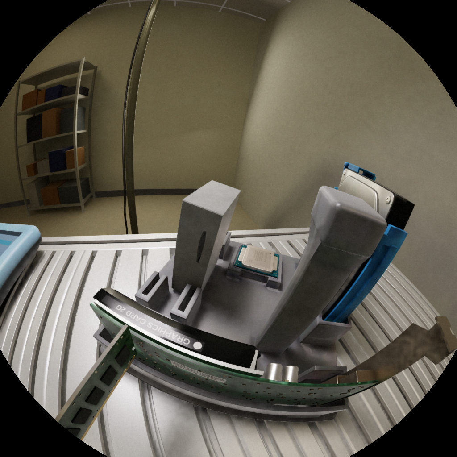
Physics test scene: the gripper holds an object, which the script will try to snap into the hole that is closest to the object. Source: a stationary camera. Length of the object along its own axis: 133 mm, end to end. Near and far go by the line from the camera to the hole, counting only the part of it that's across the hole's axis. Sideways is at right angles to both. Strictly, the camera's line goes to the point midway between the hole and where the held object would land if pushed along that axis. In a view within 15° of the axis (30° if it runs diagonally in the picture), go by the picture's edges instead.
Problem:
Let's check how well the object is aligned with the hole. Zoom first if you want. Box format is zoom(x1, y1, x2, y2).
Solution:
zoom(40, 160, 320, 440)
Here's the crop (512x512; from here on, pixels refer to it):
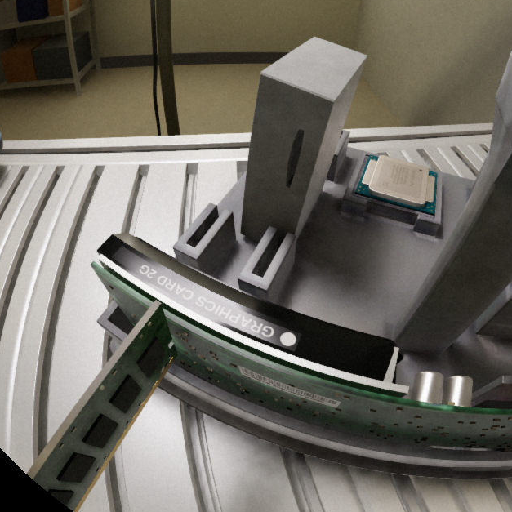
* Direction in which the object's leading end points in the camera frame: [0.23, -0.39, 0.89]
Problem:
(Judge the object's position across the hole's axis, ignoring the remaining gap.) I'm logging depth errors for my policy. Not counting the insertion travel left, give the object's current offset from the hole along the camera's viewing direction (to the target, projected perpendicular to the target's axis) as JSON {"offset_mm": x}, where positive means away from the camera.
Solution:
{"offset_mm": -7.7}
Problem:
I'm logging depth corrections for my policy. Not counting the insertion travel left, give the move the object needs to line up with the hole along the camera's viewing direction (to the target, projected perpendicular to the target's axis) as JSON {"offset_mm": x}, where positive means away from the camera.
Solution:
{"offset_mm": 7.7}
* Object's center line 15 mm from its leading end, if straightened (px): (136, 380)
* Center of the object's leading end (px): (168, 331)
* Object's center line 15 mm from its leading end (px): (135, 378)
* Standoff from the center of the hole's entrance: 86.2 mm
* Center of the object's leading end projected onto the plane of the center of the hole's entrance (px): (297, 146)
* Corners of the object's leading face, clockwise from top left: (155, 299), (161, 303), (178, 354), (173, 352)
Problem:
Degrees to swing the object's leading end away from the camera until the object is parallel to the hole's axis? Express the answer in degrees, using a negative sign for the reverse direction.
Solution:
-5
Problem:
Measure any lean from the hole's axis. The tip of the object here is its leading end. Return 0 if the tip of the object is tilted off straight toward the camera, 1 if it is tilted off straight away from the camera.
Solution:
1
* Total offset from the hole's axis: 7.9 mm
